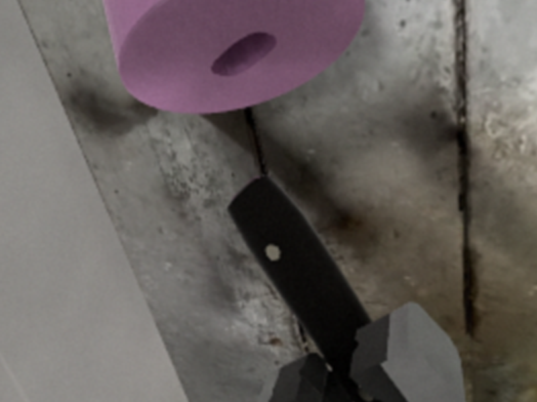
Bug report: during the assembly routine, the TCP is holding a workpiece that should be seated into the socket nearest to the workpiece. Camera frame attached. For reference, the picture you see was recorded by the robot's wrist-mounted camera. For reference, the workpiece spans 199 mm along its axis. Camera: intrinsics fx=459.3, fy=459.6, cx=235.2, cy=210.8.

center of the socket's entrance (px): (243, 55)
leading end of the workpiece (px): (245, 186)
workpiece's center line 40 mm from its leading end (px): (328, 314)
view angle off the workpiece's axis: 77°
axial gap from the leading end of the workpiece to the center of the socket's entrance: 37.0 mm
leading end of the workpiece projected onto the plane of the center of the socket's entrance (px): (213, 66)
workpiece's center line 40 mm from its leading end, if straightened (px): (285, 333)

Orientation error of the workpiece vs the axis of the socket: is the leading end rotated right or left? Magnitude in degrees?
left, 17°

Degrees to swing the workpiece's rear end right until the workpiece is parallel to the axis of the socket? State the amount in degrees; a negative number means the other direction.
-17

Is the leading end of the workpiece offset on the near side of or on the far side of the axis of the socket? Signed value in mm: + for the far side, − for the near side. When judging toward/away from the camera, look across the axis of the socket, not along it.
0.9
